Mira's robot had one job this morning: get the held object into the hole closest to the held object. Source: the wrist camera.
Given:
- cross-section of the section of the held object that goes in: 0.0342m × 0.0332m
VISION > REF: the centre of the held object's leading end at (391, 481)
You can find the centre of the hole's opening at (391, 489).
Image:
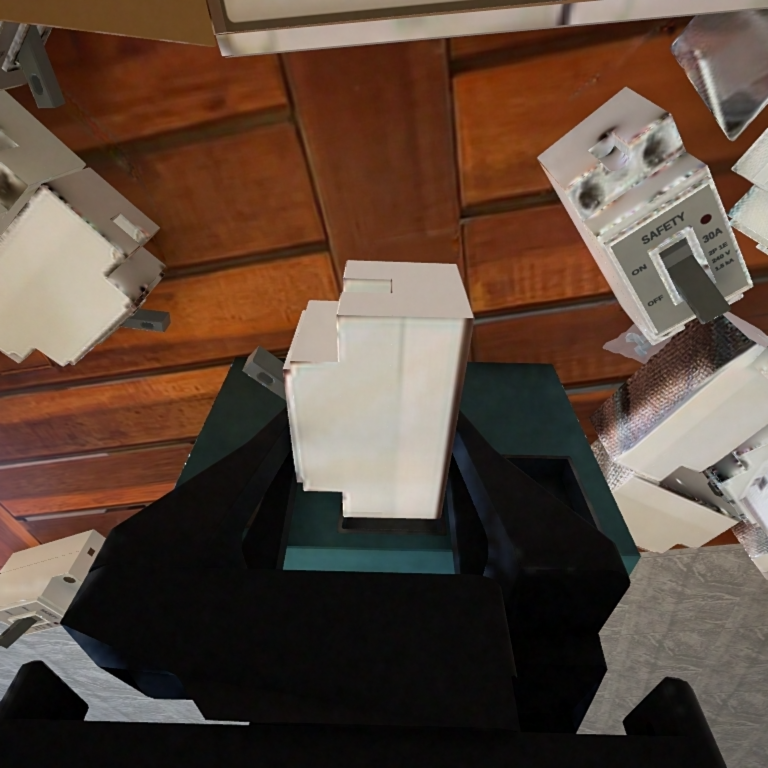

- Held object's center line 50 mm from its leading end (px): (397, 373)
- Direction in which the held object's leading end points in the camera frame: [-0.02, 0.78, 0.63]
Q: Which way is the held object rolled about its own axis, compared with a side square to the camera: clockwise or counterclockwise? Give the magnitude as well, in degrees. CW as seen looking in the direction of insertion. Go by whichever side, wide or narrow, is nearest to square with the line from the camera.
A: Counterclockwise, 2 degrees
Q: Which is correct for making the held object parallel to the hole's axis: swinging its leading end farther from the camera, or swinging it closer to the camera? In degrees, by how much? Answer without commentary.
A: Closer, 1 degree
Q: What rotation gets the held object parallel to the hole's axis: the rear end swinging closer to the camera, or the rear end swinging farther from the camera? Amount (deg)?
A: Farther, 1 degree
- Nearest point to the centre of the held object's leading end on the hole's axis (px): (392, 486)
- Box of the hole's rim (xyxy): [341, 454, 441, 531]
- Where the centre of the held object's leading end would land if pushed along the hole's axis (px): (391, 484)
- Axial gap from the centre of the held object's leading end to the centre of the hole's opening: 2 mm
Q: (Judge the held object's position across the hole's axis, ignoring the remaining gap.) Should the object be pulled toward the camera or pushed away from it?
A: pulled
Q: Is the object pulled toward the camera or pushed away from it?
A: pushed
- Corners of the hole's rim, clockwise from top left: (349, 454), (434, 455), (441, 531), (341, 529)
